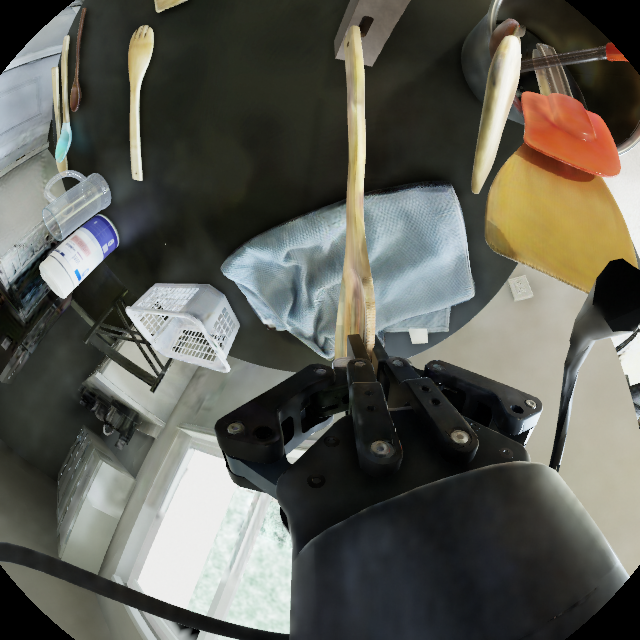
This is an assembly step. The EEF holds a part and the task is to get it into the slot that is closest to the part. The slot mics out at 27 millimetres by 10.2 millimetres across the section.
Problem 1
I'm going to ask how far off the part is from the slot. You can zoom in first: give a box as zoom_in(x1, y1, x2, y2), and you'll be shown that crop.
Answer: zoom_in(290, 0, 430, 140)
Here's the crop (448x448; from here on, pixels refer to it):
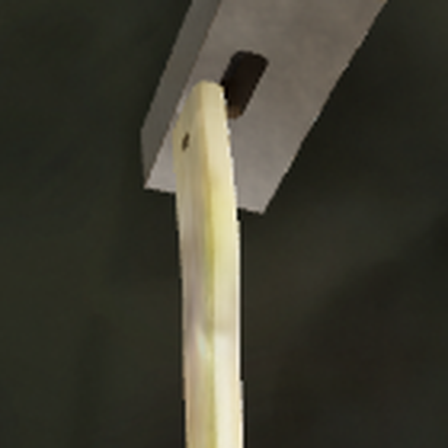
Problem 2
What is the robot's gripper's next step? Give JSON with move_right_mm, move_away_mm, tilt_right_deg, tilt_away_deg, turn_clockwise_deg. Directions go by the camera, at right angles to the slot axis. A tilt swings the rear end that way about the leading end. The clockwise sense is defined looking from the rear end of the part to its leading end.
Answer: {"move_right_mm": 11.8, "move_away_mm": 6.9, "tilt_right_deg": 3, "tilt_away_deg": -9, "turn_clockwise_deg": 0}
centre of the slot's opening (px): [237, 86]
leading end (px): [197, 107]
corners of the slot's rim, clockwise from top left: [235, 47], [271, 57], [239, 122], [205, 114]
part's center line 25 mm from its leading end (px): [200, 162]
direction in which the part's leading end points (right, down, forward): [0.02, -0.99, -0.16]
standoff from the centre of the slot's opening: 22.9 mm
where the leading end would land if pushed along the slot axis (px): [192, 71]
